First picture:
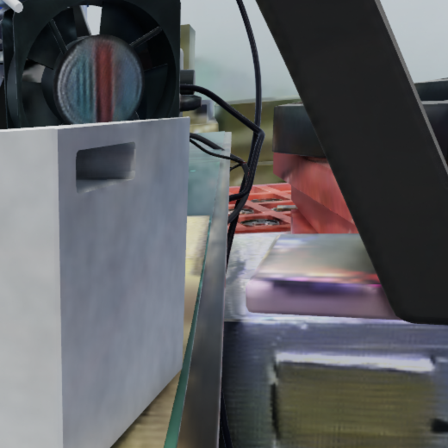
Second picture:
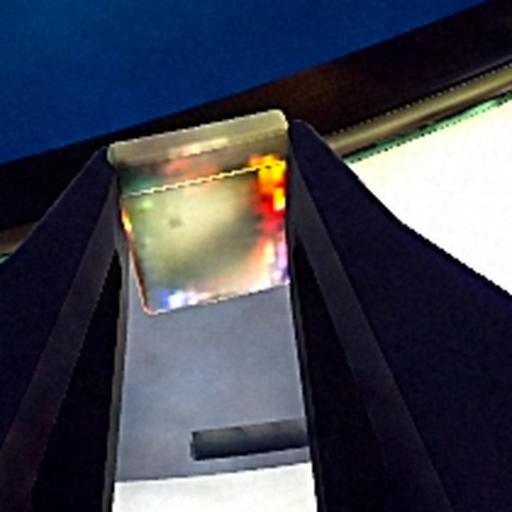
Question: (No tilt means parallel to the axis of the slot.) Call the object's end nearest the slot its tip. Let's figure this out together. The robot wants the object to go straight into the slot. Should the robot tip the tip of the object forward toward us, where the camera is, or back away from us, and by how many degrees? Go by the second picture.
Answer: Forward toward us, 1.7 degrees.
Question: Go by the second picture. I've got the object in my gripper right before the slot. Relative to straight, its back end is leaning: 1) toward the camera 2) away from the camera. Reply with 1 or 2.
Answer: 1
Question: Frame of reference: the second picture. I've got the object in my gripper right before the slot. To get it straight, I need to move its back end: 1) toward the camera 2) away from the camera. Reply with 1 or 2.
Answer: 2
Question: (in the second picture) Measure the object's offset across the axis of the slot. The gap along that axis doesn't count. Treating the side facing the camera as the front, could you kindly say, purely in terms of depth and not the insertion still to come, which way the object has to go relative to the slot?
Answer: Toward the front
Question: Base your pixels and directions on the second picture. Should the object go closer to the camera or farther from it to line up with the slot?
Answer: Closer
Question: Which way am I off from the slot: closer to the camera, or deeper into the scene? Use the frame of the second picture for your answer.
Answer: Deeper into the scene.
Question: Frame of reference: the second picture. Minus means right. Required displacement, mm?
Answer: -5 mm
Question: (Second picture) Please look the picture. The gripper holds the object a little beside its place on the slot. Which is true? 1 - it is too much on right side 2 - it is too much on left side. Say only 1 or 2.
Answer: 2
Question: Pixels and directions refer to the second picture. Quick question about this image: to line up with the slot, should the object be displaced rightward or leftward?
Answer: It should be displaced rightward.
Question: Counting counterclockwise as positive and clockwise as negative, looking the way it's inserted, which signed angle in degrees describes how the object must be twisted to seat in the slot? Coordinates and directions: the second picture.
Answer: -7.6°
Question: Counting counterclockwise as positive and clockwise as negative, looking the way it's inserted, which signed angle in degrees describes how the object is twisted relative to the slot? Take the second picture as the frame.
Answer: 7.6°
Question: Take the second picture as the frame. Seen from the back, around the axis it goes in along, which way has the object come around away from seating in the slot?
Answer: Counterclockwise
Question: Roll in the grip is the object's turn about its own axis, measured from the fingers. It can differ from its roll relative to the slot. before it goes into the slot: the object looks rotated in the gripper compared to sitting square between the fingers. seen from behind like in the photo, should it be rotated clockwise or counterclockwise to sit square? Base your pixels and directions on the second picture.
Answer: clockwise
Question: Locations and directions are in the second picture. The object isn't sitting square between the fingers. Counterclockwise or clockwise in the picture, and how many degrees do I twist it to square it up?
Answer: Clockwise, 10.6°
